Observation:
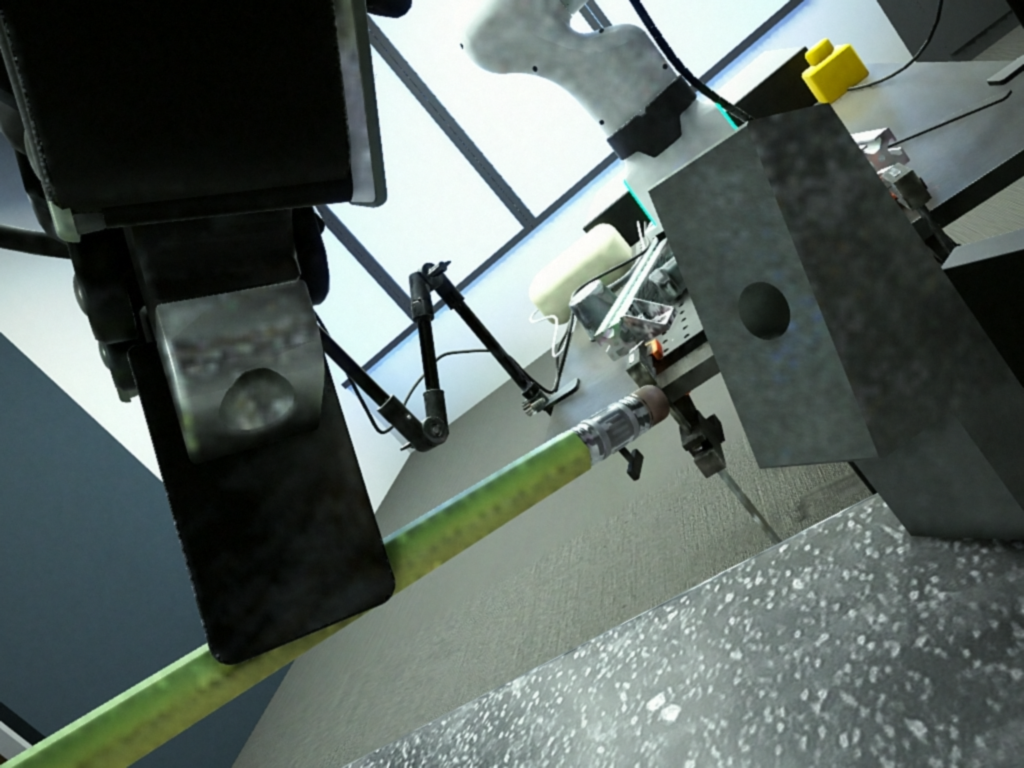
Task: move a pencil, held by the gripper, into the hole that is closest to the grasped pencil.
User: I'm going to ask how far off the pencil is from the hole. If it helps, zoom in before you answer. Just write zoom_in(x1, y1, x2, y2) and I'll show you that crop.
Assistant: zoom_in(510, 200, 920, 610)
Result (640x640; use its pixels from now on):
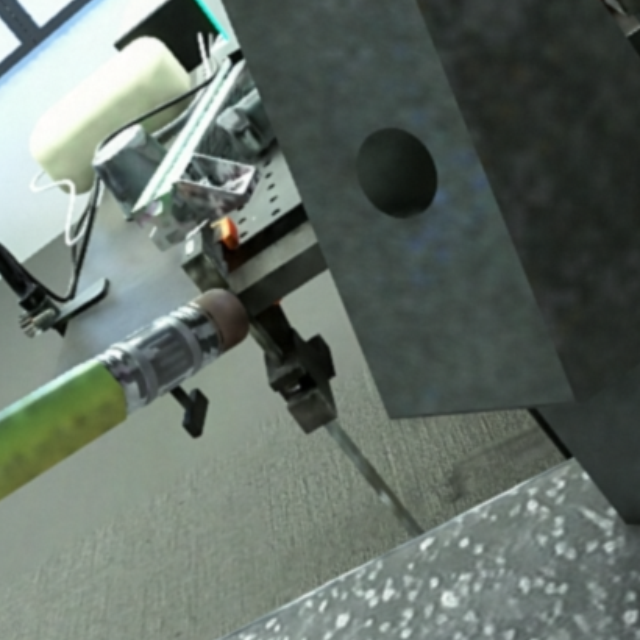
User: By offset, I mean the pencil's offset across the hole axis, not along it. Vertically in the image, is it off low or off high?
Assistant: Low
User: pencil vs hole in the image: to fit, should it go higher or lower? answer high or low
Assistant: high
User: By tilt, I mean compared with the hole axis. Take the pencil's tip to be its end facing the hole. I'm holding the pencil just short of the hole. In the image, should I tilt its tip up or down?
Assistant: Down
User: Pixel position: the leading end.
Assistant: [228, 314]
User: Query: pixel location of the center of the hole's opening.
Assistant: [395, 173]
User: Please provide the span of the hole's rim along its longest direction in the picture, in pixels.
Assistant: 94
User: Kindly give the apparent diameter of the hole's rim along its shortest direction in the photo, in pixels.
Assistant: 77
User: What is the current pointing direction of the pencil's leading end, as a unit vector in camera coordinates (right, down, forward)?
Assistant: [0.78, -0.40, 0.48]
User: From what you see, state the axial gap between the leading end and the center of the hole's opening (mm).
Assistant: 34.5
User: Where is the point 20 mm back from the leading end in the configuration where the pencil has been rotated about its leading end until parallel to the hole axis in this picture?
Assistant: [93, 380]
